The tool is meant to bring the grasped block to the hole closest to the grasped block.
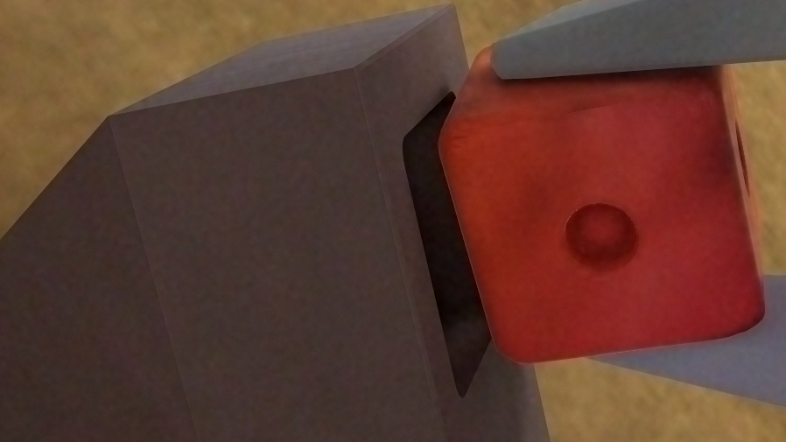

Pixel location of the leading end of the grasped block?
(484, 201)
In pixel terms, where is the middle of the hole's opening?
(457, 235)
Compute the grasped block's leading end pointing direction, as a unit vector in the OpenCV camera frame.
[-0.94, 0.16, 0.29]
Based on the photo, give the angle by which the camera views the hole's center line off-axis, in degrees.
76
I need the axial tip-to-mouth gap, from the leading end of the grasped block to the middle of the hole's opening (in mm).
4.7
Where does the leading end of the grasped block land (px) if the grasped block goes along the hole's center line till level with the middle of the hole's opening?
(450, 206)
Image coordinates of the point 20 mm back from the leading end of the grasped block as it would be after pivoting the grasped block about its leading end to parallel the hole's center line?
(634, 176)
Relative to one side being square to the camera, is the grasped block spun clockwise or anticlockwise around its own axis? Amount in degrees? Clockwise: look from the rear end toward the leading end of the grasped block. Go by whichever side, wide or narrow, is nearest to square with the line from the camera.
23 degrees anticlockwise
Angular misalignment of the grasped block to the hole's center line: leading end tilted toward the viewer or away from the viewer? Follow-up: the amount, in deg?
1 degree away
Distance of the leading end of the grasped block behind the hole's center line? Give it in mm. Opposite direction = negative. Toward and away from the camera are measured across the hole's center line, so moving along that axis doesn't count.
-1.3
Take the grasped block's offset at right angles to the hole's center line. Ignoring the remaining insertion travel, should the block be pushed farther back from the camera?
Yes.
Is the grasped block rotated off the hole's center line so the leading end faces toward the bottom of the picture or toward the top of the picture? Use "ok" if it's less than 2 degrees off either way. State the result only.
ok
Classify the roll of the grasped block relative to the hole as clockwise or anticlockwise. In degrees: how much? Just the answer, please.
10 degrees anticlockwise
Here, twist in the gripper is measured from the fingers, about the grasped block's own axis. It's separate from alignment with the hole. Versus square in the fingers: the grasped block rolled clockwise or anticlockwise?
anticlockwise
